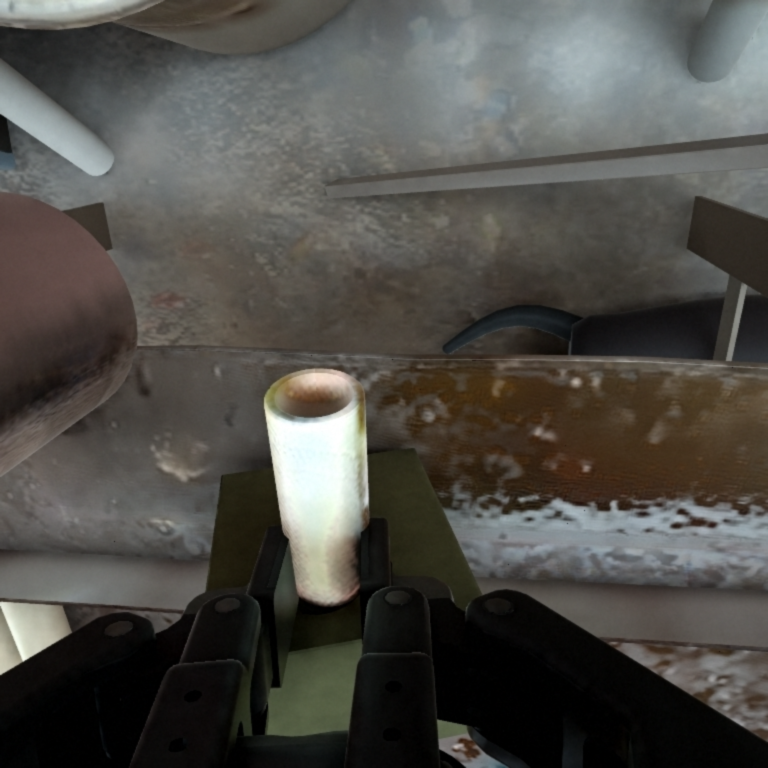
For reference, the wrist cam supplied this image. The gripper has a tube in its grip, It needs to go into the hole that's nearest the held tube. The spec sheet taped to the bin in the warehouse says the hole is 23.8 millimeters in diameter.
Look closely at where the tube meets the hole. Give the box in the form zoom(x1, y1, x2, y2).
zoom(90, 270, 460, 640)
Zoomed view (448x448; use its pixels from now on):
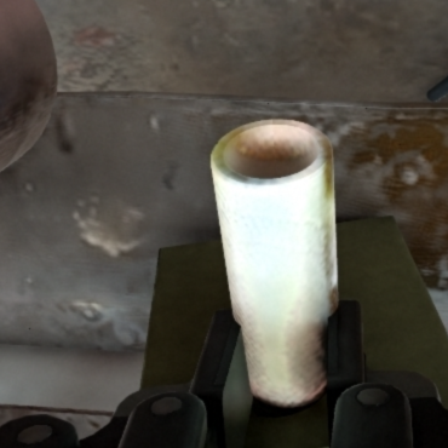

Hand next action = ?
Swing the tube's rear end 11 deg further from the camera, pivoting on its leading end. Shift the tube 3 mm to the left. Then slide it straight in.

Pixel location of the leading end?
[291, 367]

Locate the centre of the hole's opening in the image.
[280, 379]

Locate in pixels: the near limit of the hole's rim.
[284, 416]

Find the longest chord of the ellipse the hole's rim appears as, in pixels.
106 px

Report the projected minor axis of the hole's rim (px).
70 px

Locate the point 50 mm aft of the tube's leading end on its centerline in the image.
[275, 192]

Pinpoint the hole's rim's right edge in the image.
[332, 370]

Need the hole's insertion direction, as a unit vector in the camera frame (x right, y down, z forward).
[0.06, 0.92, 0.39]

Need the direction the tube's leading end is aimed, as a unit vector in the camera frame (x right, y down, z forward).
[0.01, 0.83, 0.55]

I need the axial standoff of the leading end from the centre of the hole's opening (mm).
3 mm

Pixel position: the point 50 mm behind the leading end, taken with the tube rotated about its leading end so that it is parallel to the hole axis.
[267, 166]

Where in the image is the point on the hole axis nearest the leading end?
[278, 368]

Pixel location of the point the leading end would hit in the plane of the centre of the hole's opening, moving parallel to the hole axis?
[292, 377]
